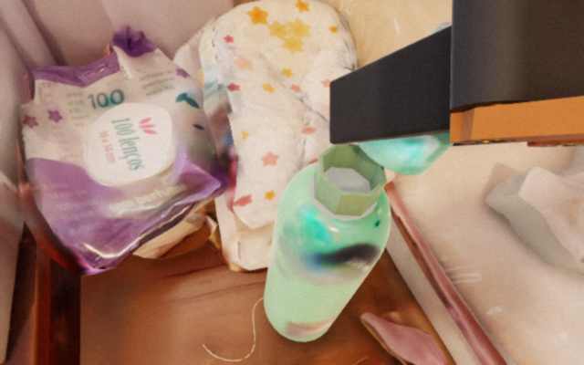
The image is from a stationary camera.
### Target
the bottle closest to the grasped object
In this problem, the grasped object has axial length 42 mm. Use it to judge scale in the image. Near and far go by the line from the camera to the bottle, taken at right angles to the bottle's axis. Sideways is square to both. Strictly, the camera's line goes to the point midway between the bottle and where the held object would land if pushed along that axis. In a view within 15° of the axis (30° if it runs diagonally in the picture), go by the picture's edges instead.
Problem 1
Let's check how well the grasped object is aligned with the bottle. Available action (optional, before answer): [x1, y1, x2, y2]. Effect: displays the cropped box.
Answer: [250, 60, 470, 280]
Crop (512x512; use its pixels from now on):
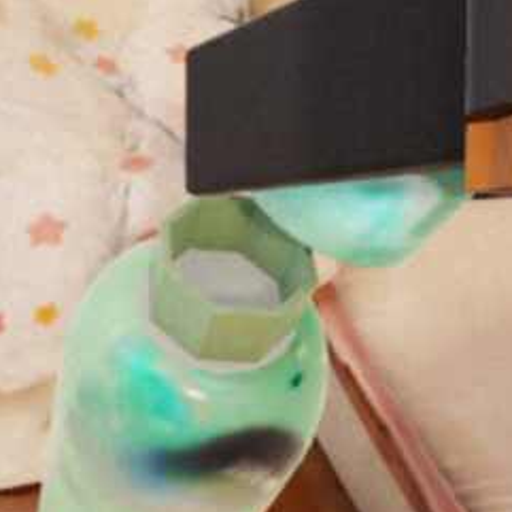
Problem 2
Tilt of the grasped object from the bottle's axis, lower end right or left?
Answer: left
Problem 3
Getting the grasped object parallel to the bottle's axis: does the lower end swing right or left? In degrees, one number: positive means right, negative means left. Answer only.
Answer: 11
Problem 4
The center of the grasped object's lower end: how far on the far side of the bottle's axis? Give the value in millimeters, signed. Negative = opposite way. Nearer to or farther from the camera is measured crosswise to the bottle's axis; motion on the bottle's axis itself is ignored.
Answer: 6.4
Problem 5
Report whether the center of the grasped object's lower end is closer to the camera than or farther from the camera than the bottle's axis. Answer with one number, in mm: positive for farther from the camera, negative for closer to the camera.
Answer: 6.4
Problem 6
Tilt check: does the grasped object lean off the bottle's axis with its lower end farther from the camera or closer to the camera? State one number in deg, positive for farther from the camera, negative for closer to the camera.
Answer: -9
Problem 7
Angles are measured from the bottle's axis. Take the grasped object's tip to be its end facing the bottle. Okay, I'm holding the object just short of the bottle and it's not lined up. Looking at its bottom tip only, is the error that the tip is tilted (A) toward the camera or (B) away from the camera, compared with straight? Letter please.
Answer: A
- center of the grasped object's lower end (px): (327, 187)
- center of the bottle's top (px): (238, 251)
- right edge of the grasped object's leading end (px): (419, 243)
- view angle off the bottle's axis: 42°
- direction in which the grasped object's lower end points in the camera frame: [-0.35, 0.61, 0.71]
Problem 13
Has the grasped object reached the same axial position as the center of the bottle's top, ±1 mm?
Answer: no
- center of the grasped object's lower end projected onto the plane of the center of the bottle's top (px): (298, 246)
